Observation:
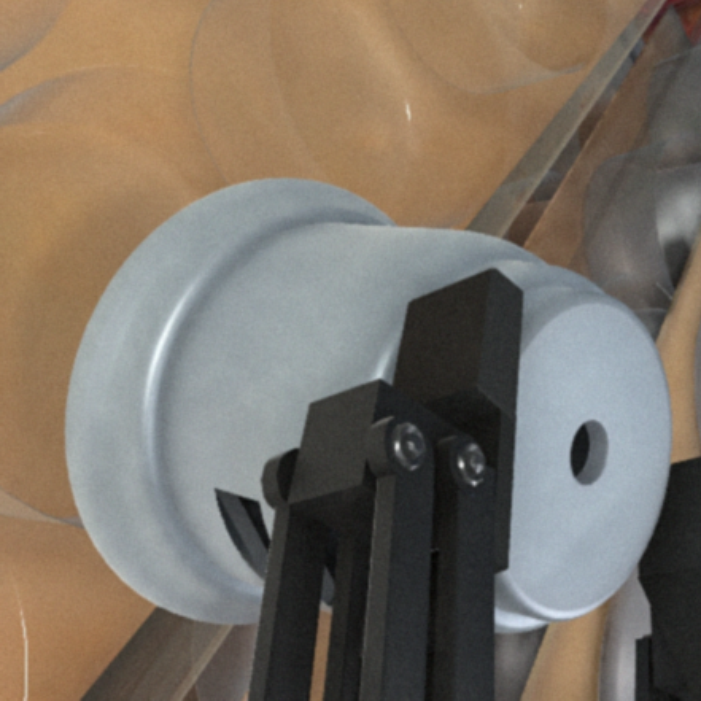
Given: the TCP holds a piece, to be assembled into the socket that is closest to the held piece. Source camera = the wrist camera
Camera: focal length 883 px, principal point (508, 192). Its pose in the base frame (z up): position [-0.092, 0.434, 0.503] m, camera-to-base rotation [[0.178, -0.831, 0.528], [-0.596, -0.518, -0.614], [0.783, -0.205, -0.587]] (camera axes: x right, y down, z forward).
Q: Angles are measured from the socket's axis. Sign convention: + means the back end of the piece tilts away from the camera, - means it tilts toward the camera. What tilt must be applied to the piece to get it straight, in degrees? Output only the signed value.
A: +5
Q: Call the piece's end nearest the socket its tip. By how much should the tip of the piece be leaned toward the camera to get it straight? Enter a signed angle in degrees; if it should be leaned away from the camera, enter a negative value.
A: 5°
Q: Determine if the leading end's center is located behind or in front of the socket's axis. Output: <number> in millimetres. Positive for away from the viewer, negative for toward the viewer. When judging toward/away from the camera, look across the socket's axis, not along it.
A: 12.2
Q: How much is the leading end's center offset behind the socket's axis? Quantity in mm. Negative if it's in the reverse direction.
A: 12.2
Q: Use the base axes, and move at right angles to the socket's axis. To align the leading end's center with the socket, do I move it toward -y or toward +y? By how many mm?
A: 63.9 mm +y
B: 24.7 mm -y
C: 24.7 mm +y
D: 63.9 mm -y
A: C
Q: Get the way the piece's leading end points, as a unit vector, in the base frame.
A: [0.19, 0.01, -0.98]
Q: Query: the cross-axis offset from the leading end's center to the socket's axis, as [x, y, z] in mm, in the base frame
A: [15.4, 24.7, 0.0]
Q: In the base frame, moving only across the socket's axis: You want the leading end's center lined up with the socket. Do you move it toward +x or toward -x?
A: +x
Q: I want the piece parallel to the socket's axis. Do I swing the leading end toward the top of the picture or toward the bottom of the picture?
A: down
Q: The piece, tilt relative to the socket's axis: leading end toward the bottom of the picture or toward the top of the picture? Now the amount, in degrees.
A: 10° up
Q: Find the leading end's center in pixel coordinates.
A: (284, 391)
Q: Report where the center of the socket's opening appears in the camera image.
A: (171, 287)
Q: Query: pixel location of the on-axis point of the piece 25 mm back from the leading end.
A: (356, 405)
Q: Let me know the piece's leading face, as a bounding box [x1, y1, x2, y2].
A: [61, 179, 439, 620]
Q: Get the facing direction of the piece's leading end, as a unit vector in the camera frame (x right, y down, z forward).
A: [-0.74, 0.04, 0.67]
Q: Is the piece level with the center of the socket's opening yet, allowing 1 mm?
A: no
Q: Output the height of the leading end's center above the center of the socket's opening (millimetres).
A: 17.1
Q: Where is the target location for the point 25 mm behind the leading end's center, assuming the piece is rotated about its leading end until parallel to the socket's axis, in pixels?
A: (363, 382)
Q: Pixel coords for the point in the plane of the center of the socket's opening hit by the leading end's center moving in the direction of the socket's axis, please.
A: (236, 396)
